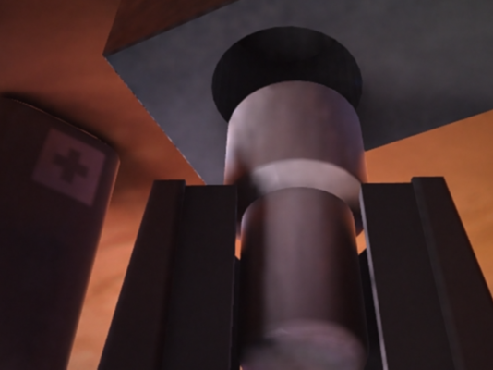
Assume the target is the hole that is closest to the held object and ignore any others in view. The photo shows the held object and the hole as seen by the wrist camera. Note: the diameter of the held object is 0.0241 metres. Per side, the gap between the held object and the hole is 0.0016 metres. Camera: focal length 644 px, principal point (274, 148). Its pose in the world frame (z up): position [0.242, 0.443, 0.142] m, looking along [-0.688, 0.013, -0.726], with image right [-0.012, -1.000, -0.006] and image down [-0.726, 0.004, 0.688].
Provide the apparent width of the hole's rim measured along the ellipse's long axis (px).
150 px
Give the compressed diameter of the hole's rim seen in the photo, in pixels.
118 px
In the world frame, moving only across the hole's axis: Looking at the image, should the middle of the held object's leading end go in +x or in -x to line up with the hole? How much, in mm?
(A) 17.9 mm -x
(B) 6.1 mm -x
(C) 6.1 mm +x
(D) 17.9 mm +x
C
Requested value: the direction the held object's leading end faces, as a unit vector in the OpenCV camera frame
[-0.01, -0.69, 0.72]
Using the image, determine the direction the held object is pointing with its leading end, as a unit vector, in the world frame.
[0.00, 0.01, -1.00]
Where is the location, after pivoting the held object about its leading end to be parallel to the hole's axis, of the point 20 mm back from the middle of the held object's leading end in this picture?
(295, 214)
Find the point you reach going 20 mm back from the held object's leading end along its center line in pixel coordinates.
(297, 214)
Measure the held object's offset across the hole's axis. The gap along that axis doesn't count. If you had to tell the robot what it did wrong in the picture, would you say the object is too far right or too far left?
I'd say it's too far right.
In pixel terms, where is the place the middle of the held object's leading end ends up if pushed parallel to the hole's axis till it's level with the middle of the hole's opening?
(293, 116)
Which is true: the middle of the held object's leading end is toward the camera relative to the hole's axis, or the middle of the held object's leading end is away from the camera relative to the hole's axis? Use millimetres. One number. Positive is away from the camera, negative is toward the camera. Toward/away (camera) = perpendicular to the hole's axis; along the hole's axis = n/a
+6.2
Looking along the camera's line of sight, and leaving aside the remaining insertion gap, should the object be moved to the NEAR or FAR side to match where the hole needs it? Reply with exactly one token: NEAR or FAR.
NEAR
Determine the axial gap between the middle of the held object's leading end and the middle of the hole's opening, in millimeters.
4.1 mm
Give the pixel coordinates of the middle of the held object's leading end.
(293, 130)
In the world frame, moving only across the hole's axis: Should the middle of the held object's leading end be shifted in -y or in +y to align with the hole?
+y
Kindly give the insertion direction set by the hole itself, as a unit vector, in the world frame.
[0.00, 0.00, -1.00]
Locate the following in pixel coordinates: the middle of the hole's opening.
(286, 90)
